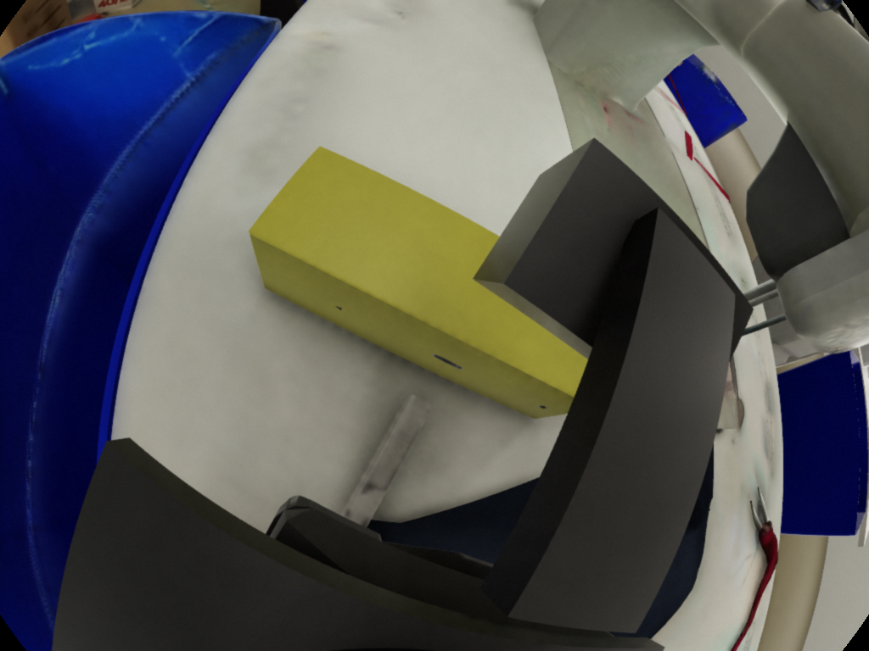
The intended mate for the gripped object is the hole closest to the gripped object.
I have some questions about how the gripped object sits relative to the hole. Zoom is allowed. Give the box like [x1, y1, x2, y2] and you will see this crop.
[310, 330, 480, 500]
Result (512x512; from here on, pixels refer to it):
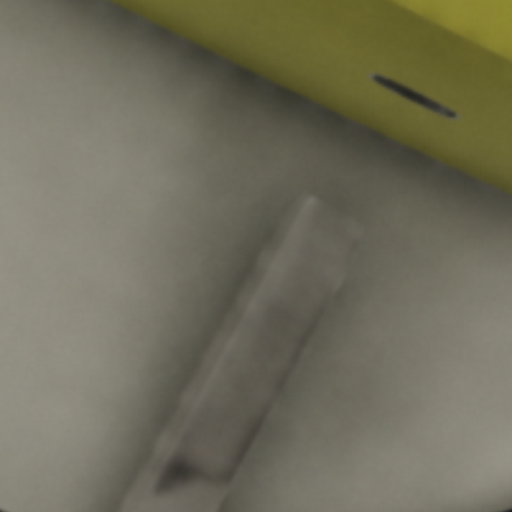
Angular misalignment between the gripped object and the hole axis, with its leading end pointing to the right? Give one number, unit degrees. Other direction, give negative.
6
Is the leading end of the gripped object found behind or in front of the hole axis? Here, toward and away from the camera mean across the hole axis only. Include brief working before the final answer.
Leading end at (333, 208), hole at (414, 96)
Gap along the axis ≈ 18.2 mm
Pushed straight in, it lands at (381, 90)
Its miss has a component of 6.3 px away from the viewer
Scale that way ≈ 2.35 px/mm
Offset = 6.3 / 2.35 = 2.7 mm
So: behind
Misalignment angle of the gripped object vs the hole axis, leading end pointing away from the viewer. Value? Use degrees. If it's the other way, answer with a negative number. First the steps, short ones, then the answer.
If it were straight, the gripped object would be seen about 78° from end-on
It's seen about 81° from end-on
Its rear end leans 81 - 78 = 3° away from the viewer, so its leading end points toward the viewer
So: -3
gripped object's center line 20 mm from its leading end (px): (262, 338)
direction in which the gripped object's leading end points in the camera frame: [0.46, -0.82, 0.35]
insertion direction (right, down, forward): [0.36, -0.84, 0.40]
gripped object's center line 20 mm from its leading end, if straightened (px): (276, 345)
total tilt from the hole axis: 7°
